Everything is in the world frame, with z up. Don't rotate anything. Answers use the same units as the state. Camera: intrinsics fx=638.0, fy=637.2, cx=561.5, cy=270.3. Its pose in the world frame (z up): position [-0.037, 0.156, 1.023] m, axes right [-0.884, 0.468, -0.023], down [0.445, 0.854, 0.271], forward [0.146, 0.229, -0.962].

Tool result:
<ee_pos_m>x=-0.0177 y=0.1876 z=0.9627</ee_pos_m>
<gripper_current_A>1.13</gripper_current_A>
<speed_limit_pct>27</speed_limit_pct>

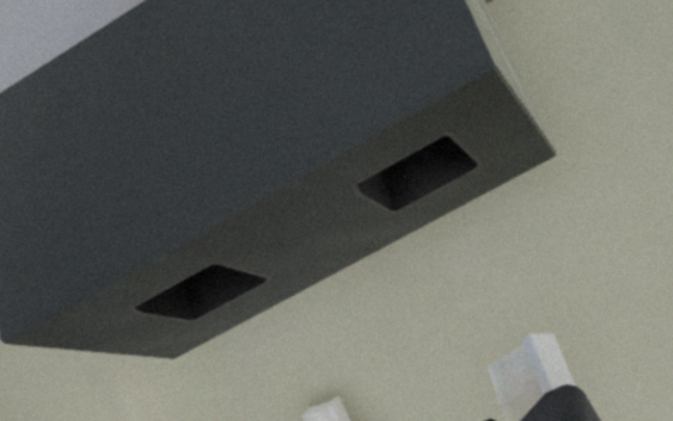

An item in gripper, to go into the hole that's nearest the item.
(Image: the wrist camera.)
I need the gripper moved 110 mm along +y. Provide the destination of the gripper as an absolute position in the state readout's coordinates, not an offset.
x=-0.0177 y=0.2976 z=0.9627
